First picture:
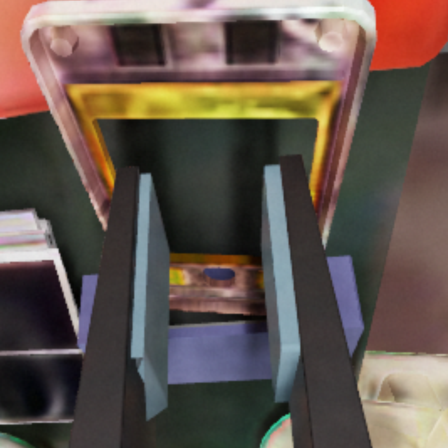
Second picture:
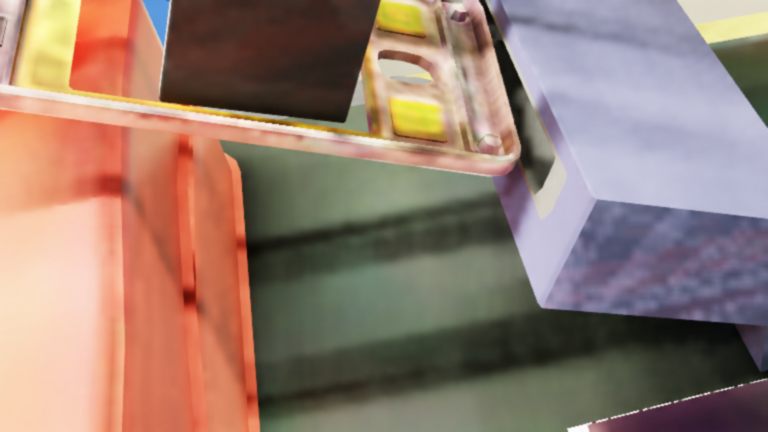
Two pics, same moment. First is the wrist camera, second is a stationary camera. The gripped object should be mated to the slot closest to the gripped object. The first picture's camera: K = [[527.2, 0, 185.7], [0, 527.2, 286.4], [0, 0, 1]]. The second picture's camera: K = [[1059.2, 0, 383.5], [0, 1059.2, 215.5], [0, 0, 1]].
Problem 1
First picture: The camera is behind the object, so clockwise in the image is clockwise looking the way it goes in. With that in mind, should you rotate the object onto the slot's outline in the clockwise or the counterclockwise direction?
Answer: Rotate it in the counterclockwise direction.
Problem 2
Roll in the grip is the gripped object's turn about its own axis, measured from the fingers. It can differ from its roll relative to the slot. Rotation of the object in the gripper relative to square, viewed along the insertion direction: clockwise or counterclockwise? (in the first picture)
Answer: Clockwise
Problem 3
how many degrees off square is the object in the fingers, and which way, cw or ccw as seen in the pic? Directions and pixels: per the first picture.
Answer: 6.2° cw
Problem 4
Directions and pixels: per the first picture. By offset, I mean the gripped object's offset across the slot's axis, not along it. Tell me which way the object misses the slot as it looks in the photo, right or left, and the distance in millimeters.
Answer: Right, 2 millimeters
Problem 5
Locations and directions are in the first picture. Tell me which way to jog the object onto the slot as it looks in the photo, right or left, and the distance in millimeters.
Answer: Left, 2 millimeters
